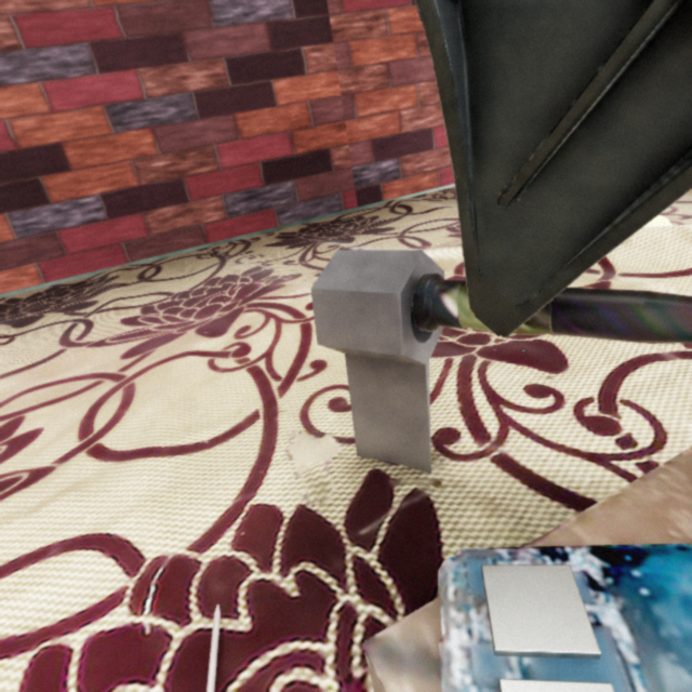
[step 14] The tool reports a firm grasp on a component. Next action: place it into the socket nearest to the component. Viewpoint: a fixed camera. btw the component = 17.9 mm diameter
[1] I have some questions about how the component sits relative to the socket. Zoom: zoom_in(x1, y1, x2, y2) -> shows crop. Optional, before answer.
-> zoom_in(290, 150, 690, 550)
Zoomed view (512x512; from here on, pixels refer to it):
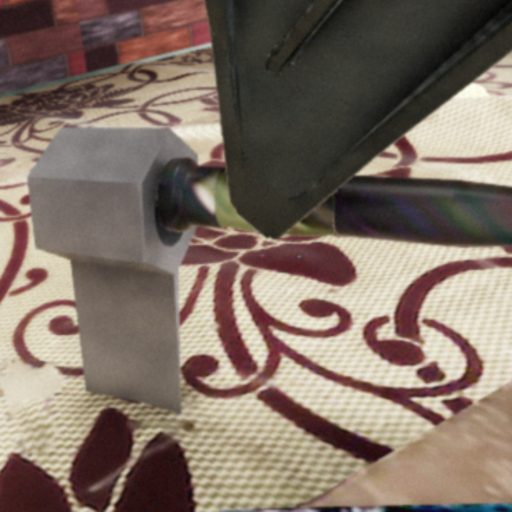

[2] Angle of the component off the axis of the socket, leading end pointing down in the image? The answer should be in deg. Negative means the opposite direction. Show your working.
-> Leading end at x=171, y=194
50 mm back along its center line: x=404, y=209
If it were straight, that would be at x=404, y=209
The difference has a component of 0.4 px down in the image
At about 5.08 px/mm, that's 0.4 / 5.08 = 0.1 mm
Its rear end leans asin(0.1 / 50) = 0° that way
Answer: 0

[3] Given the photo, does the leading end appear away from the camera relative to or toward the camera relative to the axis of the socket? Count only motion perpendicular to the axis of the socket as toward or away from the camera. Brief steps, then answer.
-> Leading end at x=171, y=194, socket at x=173, y=204
Gap along the axis ≈ 2.2 mm
Pushed straight in, it lands at x=163, y=193
Its miss has a component of 11.1 px toward the camera
Scale that way ≈ 1.67 px/mm
Offset = 11.1 / 1.67 = 6.6 mm
Answer: Toward
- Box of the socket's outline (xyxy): [154, 162, 190, 246]
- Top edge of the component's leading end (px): x=174, y=157
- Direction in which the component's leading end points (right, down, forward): [-0.83, -0.11, 0.54]
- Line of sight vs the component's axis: 66°
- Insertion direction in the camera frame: [-0.83, -0.11, 0.54]
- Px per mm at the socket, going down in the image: 3.9
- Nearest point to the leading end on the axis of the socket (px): x=181, y=205
